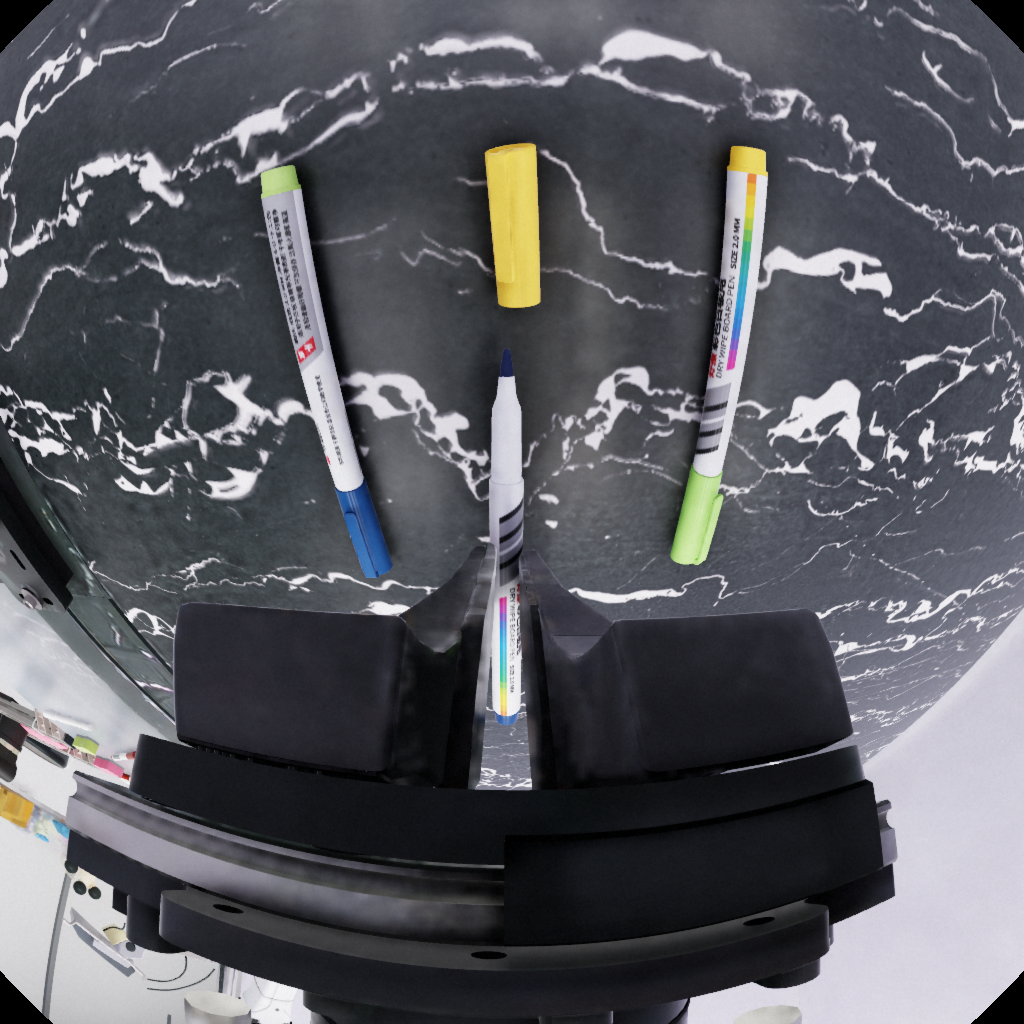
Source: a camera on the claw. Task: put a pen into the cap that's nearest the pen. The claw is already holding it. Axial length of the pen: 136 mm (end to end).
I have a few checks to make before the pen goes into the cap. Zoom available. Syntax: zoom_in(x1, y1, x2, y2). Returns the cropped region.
zoom_in(420, 270, 600, 450)
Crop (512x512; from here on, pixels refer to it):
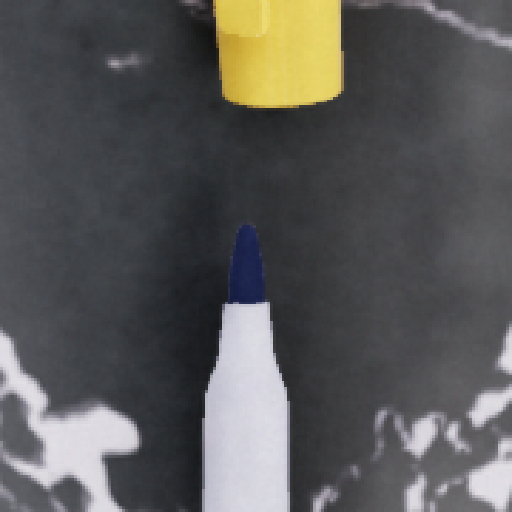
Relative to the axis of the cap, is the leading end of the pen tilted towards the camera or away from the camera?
away
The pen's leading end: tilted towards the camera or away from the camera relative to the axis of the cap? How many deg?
away, 16 deg
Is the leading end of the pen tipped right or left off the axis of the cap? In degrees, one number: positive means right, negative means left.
4
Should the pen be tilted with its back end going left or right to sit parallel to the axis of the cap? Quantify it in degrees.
right, 4 deg
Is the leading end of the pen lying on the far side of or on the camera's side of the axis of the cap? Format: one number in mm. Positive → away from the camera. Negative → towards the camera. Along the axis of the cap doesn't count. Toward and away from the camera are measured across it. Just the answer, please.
-2.7
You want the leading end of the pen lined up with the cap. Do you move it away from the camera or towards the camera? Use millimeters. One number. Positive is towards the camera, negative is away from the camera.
-2.7
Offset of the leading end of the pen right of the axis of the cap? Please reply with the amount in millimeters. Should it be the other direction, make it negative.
-4.0
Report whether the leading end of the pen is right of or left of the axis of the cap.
left
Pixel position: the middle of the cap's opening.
(282, 91)
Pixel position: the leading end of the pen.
(246, 222)
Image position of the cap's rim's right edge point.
(334, 89)
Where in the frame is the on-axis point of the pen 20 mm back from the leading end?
(246, 430)
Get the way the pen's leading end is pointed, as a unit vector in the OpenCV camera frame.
[0.01, -0.91, -0.41]
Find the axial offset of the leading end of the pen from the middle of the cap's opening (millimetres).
11.8 mm
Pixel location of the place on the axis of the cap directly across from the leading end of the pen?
(289, 210)
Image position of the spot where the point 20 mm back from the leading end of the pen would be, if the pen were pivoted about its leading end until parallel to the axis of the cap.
(259, 409)
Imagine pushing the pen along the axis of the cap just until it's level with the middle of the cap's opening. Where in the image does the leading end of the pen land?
(238, 102)
